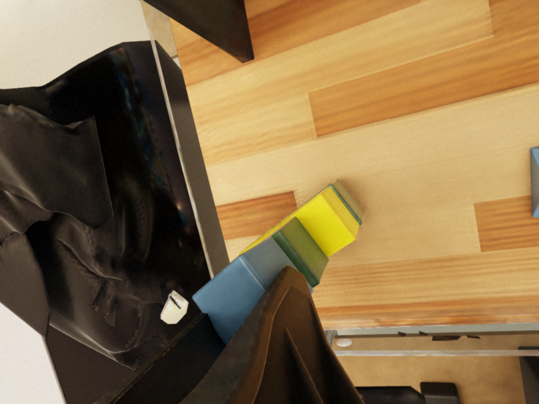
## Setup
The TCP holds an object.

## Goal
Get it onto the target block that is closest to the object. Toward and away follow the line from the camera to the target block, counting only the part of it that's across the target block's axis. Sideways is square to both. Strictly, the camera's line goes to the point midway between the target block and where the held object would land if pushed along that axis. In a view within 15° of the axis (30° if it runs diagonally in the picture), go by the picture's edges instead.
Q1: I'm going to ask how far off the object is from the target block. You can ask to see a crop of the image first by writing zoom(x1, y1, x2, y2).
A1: zoom(200, 160, 370, 330)
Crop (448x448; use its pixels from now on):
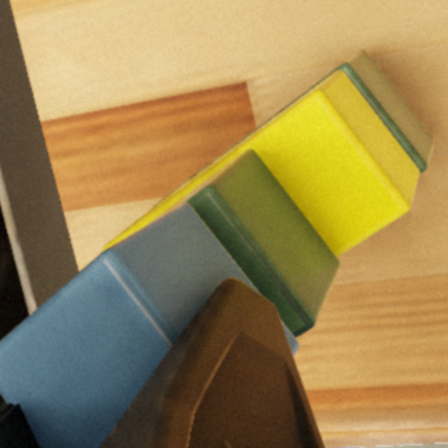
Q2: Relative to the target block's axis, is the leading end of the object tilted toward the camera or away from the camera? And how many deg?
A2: 1° away
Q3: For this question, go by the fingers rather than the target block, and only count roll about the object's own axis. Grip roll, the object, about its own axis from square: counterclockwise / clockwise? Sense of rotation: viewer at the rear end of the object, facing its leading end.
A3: counterclockwise
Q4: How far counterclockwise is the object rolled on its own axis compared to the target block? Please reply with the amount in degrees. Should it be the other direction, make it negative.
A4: +4
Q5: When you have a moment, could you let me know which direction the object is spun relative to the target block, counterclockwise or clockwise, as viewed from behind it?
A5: Counterclockwise
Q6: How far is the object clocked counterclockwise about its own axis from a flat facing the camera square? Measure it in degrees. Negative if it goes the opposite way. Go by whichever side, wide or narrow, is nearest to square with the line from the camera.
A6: -4
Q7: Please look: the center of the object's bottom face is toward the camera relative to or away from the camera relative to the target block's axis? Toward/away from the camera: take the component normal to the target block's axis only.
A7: away
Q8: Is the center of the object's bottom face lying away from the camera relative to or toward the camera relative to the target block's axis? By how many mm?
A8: 2.3 mm away
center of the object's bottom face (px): (182, 319)
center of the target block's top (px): (197, 299)
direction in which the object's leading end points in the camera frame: [0.38, -0.13, 0.91]
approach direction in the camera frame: [0.32, -0.19, 0.93]
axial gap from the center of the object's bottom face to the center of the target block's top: 4.1 mm
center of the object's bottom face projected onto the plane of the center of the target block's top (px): (190, 309)
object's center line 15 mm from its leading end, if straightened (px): (150, 361)
